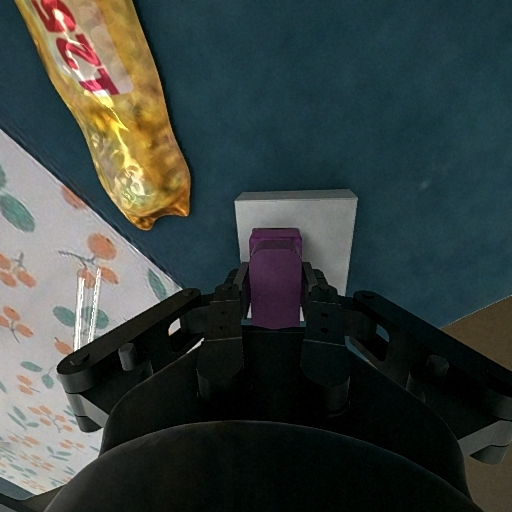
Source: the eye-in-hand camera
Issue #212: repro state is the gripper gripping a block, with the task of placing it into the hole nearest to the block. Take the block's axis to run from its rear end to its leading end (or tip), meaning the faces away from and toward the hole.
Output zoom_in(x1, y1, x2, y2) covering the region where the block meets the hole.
zoom_in(200, 200, 330, 330)
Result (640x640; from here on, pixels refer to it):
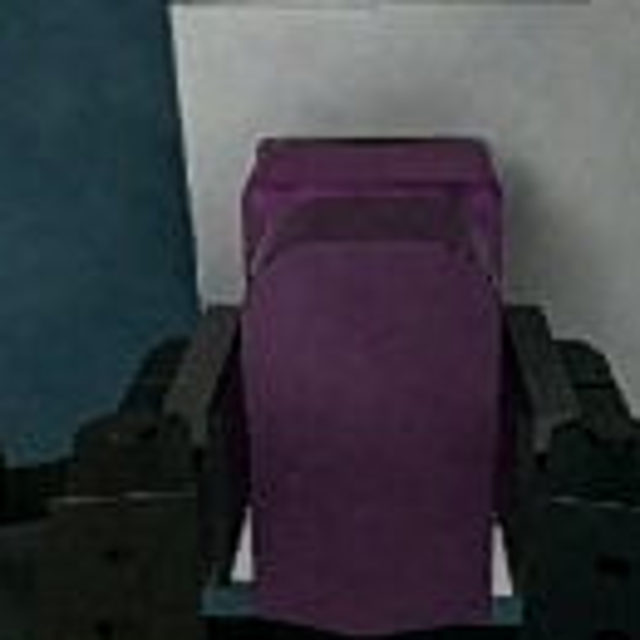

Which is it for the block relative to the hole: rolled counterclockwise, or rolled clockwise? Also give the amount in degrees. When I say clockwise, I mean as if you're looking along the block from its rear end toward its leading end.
clockwise, 1°

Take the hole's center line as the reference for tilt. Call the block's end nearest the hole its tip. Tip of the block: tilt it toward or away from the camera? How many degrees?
Toward, 8°

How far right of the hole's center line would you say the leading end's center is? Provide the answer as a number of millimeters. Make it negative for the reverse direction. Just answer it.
-0.2

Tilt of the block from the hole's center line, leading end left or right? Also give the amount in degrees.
left, 4°

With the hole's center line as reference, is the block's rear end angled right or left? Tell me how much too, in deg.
right, 4°

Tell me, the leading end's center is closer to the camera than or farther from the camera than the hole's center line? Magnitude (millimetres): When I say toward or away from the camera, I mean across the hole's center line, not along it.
0.0 mm

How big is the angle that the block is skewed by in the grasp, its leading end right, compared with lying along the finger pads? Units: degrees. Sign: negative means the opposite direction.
0
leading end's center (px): [372, 358]
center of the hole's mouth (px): [376, 341]
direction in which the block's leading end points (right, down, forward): [0.08, -0.33, 0.94]
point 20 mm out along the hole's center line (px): [364, 416]
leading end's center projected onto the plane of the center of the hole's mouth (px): [375, 340]
